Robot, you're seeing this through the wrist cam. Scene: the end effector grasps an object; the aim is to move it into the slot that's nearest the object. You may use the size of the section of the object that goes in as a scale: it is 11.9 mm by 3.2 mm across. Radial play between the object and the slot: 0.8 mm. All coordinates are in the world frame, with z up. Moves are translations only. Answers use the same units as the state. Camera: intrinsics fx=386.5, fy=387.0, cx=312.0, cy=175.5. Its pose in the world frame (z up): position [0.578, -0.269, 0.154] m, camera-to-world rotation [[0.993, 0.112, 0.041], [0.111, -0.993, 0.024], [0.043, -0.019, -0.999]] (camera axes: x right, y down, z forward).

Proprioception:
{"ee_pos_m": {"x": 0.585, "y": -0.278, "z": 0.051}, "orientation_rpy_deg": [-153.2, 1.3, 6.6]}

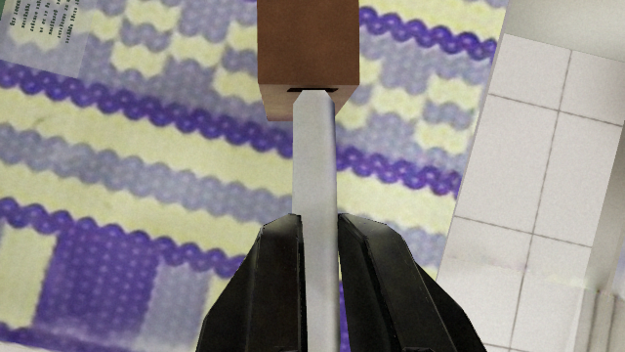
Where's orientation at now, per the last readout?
[-153.2, 1.3, 6.6]
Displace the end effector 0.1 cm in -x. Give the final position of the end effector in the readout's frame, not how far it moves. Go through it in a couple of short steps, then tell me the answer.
Now at {"x": 0.585, "y": -0.278, "z": 0.051}
Move by {"x": -0.001, "y": 0.000, "z": 0.000}
x: 0.585 - 0.001 = 0.584
y: -0.278 + 0.000 = -0.278
z: 0.051 + 0.000 = 0.051
So: {"x": 0.584, "y": -0.278, "z": 0.051}
